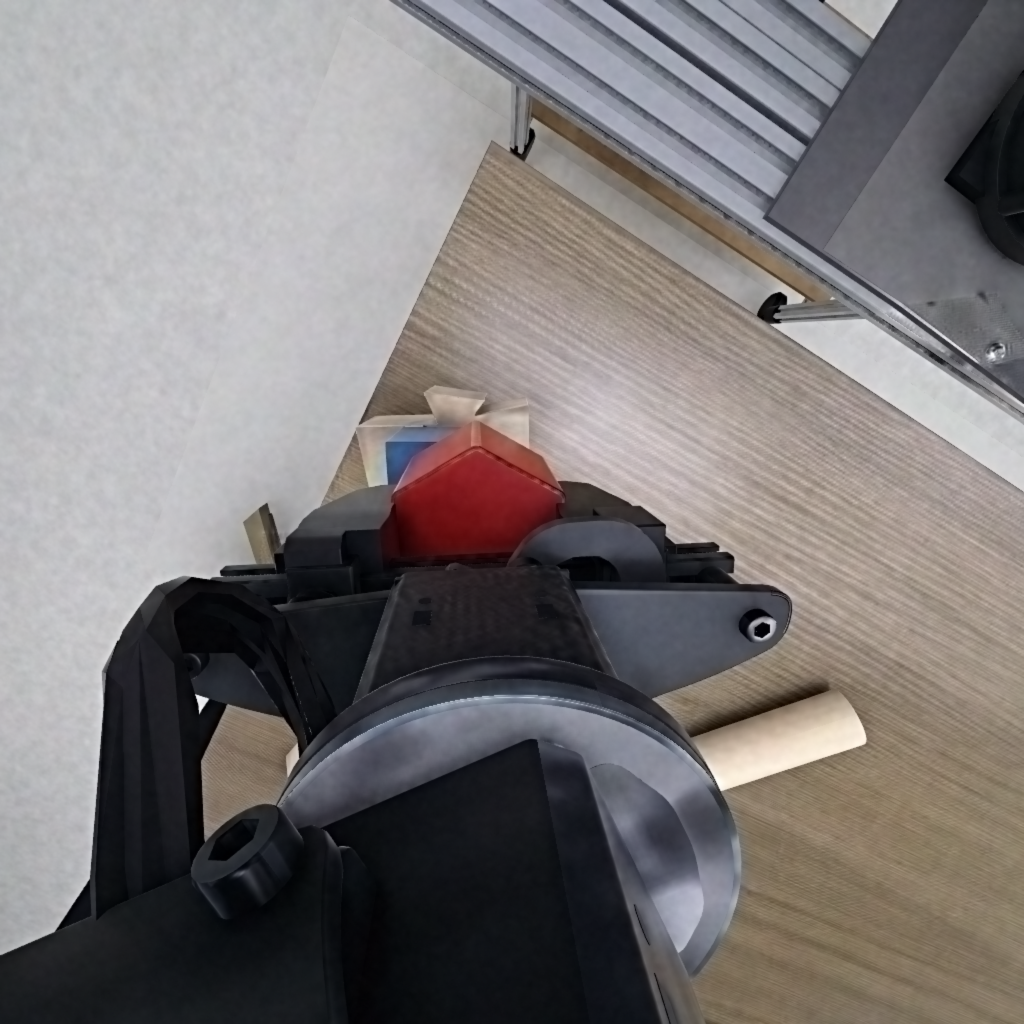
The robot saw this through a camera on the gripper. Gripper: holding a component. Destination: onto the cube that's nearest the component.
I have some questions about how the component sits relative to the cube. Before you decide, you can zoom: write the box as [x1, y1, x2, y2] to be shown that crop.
[270, 320, 630, 680]
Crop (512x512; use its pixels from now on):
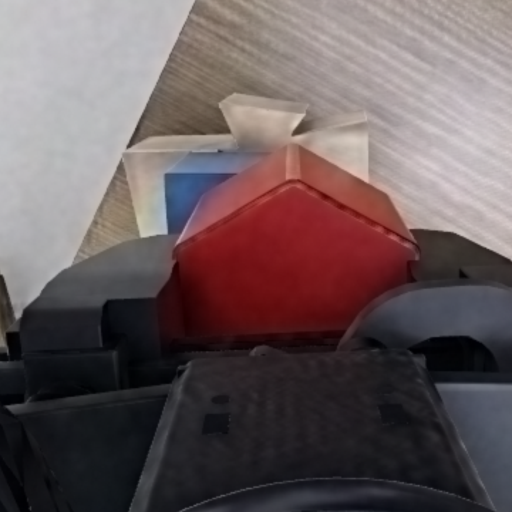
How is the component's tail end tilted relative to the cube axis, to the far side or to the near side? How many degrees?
near side, 1°
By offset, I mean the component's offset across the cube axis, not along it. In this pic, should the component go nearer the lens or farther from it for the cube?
Farther
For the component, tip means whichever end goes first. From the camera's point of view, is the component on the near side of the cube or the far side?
The near side.
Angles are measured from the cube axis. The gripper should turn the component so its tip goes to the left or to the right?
So the tip goes to the right.
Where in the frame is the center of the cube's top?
(236, 242)
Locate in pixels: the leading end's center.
(294, 247)
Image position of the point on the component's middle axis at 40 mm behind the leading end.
(296, 314)
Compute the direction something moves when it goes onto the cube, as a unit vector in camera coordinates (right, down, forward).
[-0.01, -0.31, 0.95]
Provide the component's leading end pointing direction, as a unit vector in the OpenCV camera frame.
[-0.07, -0.30, 0.95]
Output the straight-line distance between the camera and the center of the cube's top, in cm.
16.8 cm
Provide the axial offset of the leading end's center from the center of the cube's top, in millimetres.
4 mm
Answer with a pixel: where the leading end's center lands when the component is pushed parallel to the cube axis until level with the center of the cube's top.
(295, 242)
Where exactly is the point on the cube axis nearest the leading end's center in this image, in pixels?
(234, 248)
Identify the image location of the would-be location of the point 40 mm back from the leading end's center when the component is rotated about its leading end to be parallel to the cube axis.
(282, 316)
